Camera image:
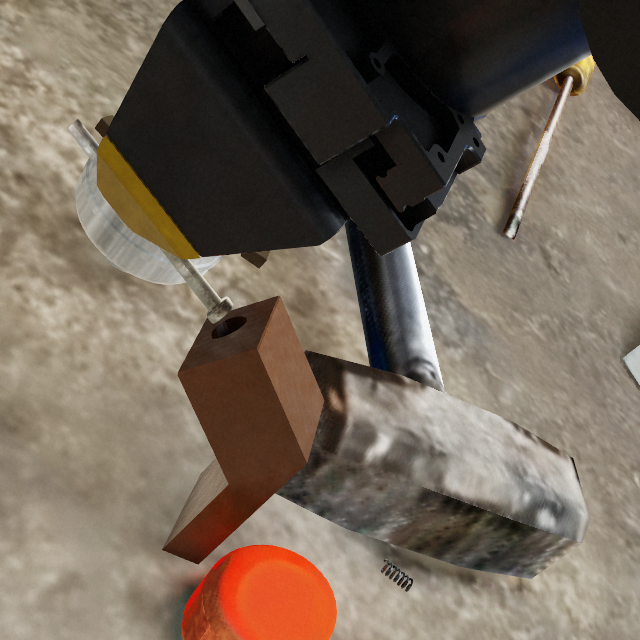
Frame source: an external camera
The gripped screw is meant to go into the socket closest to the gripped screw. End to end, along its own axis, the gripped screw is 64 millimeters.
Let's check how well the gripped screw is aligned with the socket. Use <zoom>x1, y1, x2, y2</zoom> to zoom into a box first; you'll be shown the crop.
<zoom>160, 230, 290, 360</zoom>
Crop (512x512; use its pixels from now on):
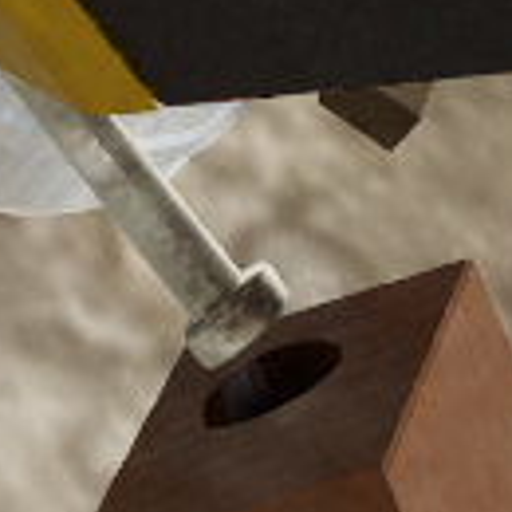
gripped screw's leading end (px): (250, 329)
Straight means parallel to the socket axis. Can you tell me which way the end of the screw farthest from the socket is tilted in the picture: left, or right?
Left
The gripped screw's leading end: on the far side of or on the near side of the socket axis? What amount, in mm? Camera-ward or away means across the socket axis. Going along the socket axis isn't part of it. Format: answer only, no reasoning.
0.1 mm to the near side
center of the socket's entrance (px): (272, 380)
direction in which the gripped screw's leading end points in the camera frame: [0.59, 0.77, 0.27]
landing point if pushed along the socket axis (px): (273, 380)
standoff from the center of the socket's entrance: 4.1 mm
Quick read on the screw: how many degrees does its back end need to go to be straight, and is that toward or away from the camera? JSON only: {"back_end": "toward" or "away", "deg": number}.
{"back_end": "toward", "deg": 4.9}
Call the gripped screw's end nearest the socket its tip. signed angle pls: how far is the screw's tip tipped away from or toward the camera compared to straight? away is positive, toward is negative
-4.9°
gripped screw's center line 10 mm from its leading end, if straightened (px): (194, 201)
